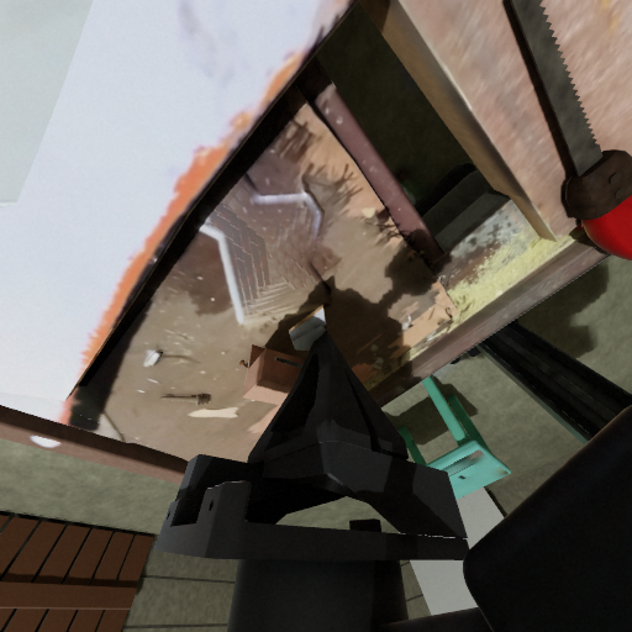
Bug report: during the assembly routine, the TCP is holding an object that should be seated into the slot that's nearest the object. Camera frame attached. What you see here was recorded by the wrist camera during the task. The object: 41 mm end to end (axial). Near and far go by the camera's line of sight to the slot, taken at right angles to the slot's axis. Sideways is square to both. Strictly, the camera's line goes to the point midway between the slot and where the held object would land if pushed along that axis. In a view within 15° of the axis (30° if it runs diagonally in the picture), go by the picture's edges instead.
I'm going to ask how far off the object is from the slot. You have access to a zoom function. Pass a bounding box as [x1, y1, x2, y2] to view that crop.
[240, 280, 370, 410]
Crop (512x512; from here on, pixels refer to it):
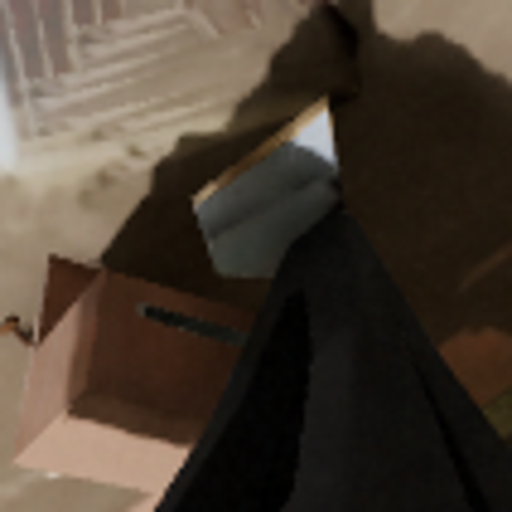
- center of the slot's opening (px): (206,329)
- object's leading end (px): (234,276)
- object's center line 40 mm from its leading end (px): (319,107)
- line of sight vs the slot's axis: 36°
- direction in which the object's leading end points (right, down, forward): [-0.37, 0.73, 0.58]
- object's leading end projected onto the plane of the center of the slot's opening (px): (189,318)
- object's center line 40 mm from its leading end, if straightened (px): (358,158)
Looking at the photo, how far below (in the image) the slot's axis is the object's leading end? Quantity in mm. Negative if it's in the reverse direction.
-3.7
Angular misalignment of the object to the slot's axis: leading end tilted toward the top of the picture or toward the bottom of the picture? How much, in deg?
down, 14°
